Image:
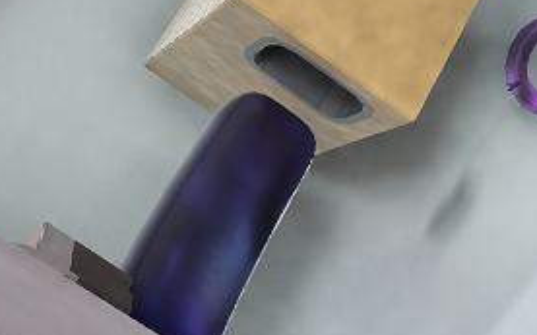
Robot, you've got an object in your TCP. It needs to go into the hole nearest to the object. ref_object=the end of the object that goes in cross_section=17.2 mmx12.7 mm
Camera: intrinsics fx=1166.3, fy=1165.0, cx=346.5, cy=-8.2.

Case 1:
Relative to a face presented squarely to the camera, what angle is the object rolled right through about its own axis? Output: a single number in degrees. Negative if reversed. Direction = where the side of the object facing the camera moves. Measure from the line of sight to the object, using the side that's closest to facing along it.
14

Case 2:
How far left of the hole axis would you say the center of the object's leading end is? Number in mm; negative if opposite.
1.8

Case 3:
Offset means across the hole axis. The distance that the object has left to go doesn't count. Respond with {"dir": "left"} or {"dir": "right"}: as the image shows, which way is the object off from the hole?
{"dir": "left"}

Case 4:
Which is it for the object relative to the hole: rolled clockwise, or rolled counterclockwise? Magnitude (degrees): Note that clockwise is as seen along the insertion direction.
Clockwise, 1°

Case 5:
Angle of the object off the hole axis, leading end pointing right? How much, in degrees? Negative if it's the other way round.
-1

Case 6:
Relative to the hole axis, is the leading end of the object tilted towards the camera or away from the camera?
Away

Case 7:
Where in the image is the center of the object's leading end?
[277, 111]

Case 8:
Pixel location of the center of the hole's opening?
[307, 82]

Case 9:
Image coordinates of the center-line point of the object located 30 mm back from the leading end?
[184, 273]

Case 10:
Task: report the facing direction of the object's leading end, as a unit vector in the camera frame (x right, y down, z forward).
[0.43, -0.75, 0.50]

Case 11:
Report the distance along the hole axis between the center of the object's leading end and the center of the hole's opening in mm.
7.0 mm

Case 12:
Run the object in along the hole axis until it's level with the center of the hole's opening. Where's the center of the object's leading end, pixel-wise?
[298, 77]

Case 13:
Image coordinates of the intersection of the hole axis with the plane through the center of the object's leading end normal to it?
[287, 117]
